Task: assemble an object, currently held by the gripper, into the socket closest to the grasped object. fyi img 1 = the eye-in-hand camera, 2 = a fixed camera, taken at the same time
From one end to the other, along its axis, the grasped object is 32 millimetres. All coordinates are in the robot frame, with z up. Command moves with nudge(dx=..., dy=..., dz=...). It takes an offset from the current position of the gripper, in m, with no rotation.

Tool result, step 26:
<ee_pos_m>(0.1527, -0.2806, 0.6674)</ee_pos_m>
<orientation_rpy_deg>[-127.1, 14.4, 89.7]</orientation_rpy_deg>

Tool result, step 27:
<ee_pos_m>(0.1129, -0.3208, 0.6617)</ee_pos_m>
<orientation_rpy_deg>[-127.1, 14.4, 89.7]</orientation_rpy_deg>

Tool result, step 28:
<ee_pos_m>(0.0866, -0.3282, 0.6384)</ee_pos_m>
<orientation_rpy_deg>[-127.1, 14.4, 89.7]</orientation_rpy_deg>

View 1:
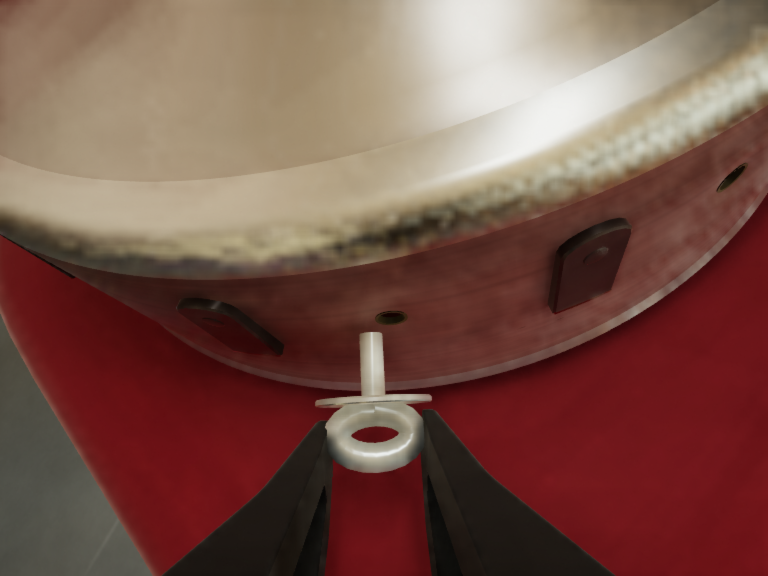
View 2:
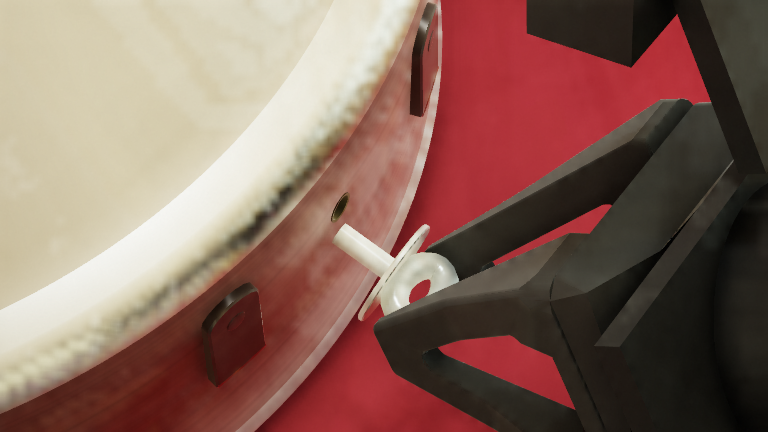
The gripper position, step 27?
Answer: (0.1129, -0.3208, 0.6617)
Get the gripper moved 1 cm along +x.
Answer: nudge(dx=0.0100, dy=0.0000, dz=0.0000)
